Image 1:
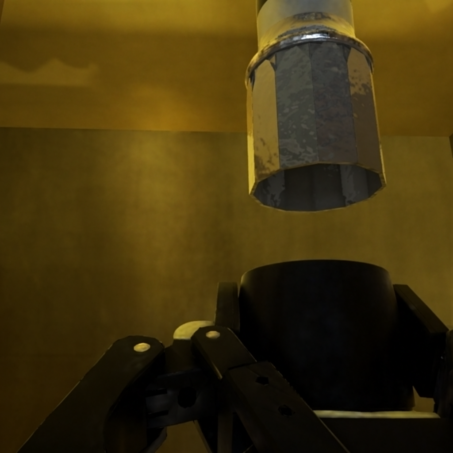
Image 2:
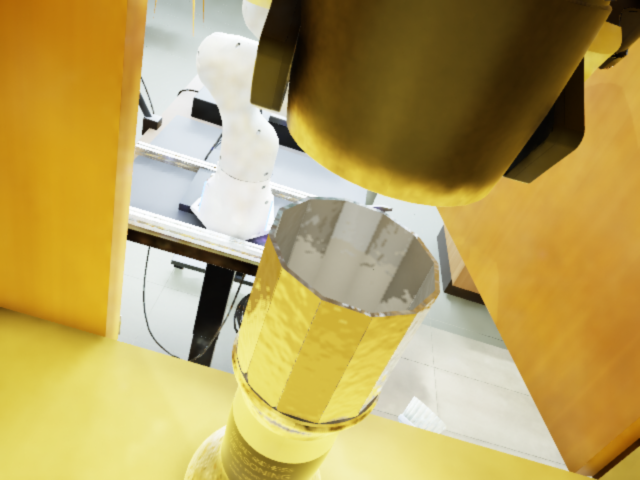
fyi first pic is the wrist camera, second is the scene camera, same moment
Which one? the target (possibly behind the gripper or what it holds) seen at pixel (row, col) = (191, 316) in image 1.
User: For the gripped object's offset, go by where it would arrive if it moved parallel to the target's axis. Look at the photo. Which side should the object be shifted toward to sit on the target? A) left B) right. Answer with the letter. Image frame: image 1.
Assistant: B
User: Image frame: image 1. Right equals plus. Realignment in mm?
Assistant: 3 mm
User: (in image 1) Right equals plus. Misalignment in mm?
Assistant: -3 mm
